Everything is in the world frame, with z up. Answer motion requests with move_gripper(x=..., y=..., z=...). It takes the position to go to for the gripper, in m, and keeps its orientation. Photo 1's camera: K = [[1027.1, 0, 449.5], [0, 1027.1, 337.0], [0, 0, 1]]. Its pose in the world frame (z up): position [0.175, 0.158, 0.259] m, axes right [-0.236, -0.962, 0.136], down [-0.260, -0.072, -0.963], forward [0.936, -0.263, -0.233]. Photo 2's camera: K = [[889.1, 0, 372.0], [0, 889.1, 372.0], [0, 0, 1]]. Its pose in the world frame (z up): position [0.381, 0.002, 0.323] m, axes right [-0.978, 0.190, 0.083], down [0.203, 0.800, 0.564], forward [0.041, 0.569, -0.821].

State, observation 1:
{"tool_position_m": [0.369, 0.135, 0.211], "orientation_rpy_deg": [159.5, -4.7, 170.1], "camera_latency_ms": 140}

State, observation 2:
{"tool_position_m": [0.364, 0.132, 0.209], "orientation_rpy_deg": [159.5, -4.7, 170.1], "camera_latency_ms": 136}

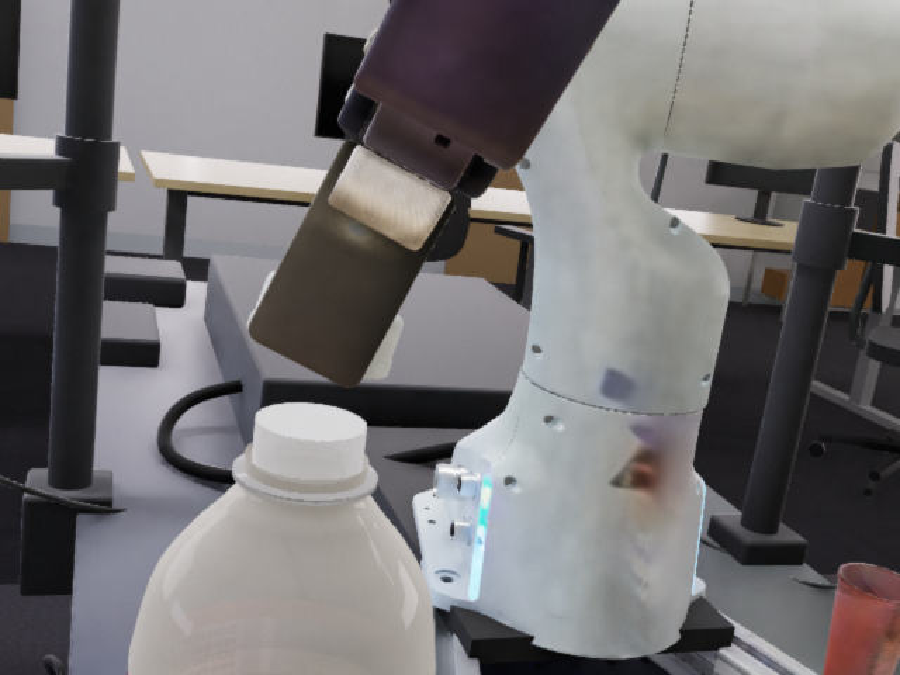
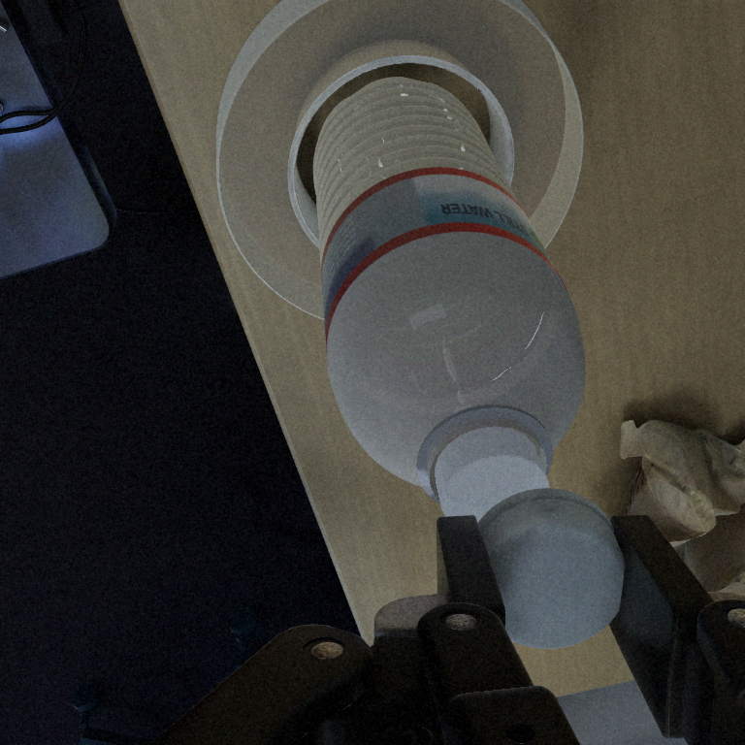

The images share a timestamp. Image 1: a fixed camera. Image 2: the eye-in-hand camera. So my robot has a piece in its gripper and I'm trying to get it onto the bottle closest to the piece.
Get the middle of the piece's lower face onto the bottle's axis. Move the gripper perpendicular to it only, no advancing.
move_gripper(x=0.370, y=0.131, z=0.209)
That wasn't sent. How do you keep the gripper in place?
move_gripper(x=0.364, y=0.132, z=0.209)
